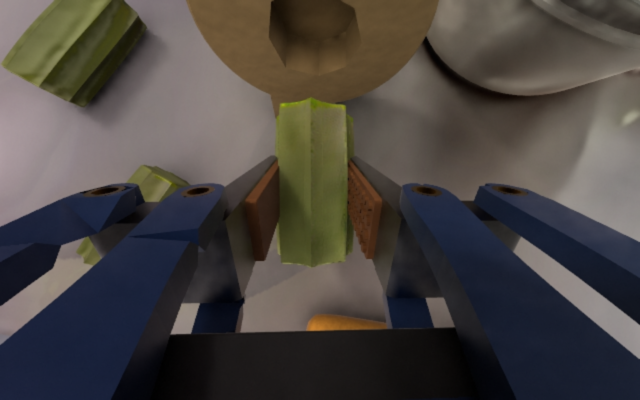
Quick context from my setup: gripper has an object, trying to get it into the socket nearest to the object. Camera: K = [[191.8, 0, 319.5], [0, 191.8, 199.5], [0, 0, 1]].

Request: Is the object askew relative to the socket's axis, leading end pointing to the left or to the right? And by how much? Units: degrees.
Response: Left, 1°

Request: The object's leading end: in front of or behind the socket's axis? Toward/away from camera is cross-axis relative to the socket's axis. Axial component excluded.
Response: Behind

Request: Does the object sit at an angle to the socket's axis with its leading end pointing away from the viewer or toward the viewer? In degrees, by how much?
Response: Toward, 6°
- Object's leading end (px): (313, 115)
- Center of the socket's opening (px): (313, 41)
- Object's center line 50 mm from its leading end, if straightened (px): (311, 215)
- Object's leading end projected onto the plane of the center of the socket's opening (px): (314, 62)
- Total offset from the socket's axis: 11.7 mm
